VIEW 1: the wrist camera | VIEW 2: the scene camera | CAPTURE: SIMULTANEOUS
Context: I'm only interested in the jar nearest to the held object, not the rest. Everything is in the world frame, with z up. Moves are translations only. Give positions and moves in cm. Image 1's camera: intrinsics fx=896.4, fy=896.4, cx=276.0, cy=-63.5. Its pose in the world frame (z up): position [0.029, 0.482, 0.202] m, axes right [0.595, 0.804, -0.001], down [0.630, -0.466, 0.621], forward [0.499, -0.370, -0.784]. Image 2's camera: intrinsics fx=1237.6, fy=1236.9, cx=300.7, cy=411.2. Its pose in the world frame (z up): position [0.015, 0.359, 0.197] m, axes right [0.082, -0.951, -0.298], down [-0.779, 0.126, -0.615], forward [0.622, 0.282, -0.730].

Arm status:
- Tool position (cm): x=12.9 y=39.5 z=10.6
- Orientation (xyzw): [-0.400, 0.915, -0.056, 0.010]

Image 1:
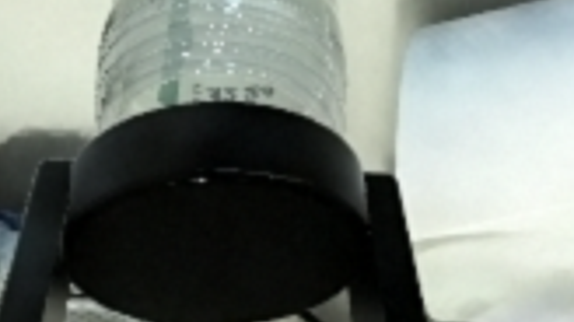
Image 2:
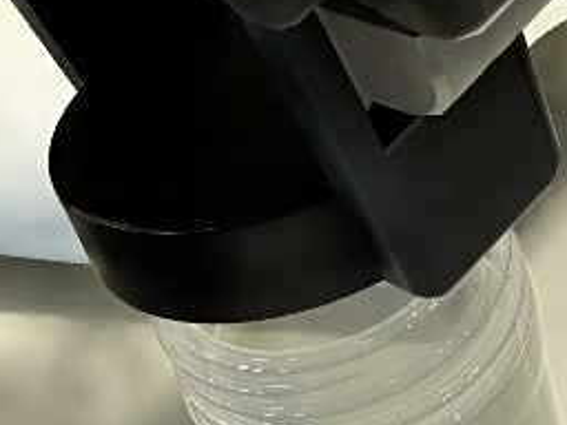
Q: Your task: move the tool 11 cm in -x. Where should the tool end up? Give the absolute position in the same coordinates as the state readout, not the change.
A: x=1.9 y=39.5 z=10.6

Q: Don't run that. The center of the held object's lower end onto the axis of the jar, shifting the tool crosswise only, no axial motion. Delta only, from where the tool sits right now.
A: x=0.0 y=0.0 z=0.0
